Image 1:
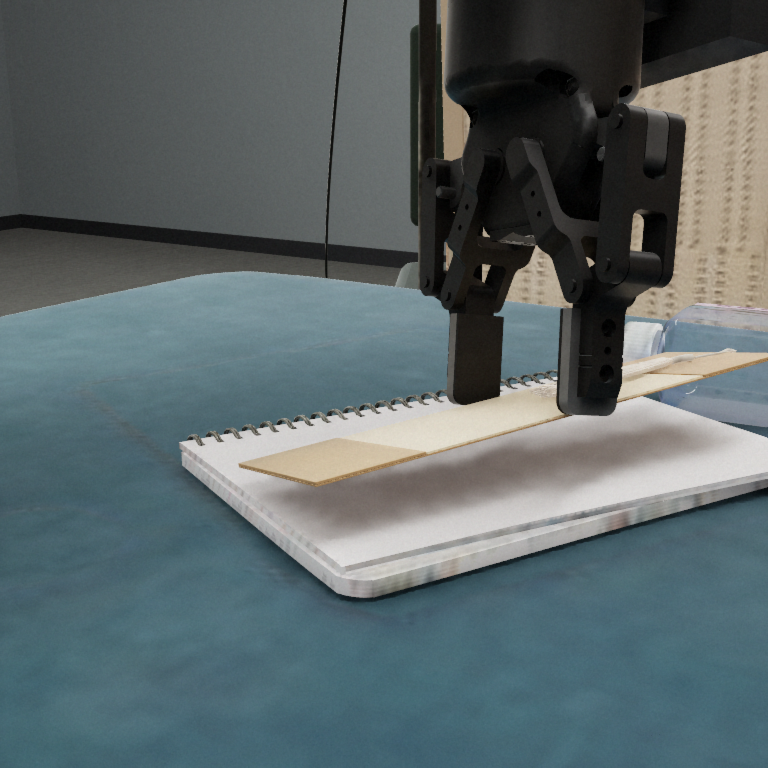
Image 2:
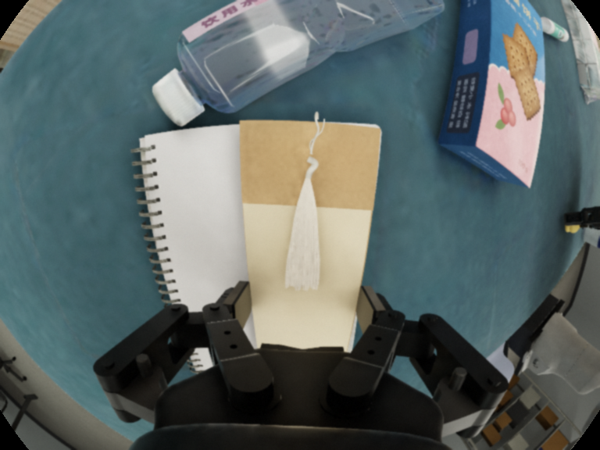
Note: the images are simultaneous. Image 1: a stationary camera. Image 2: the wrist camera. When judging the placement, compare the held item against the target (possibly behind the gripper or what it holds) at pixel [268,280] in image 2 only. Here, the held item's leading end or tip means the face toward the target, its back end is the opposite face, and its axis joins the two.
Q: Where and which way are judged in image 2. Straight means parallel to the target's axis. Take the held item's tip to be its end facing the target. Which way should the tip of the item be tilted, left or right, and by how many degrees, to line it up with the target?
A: Left, 13 degrees
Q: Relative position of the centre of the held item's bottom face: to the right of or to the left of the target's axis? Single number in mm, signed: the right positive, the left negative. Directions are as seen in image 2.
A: 21.2
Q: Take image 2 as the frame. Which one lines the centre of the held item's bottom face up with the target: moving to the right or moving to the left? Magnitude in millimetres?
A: 21.2 mm left
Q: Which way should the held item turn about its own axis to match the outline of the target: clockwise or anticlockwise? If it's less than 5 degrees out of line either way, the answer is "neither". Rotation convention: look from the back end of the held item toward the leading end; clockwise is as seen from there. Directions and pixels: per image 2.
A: neither
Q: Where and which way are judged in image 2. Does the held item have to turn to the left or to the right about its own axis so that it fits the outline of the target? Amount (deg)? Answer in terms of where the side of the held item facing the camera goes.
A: 1 degree left
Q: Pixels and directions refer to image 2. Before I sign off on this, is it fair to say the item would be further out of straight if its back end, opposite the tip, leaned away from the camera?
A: Yes
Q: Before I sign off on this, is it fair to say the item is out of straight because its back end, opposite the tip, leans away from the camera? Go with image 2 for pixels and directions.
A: Yes
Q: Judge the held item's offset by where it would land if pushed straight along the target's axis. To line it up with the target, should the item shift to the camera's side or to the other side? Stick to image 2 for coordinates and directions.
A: the camera's side
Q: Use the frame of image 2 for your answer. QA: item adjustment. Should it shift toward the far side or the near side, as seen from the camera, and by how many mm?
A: Near side, 3.4 mm
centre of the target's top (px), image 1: (494, 449)
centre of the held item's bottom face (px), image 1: (527, 408)
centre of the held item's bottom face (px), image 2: (304, 296)
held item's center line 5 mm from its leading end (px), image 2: (304, 301)
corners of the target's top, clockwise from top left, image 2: (144, 129), (380, 125), (352, 362), (197, 375)
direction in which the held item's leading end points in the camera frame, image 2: [0.05, -0.37, 0.93]
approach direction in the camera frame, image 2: [-0.16, -0.31, 0.94]
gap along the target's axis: 23.1 mm
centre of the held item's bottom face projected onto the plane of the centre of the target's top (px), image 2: (298, 278)
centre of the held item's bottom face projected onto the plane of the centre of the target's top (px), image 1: (526, 465)
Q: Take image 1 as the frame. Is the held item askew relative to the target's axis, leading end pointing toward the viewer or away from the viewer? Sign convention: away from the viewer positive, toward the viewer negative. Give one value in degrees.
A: -7
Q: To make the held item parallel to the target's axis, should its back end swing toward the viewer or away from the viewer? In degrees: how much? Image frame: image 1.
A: 7 degrees toward
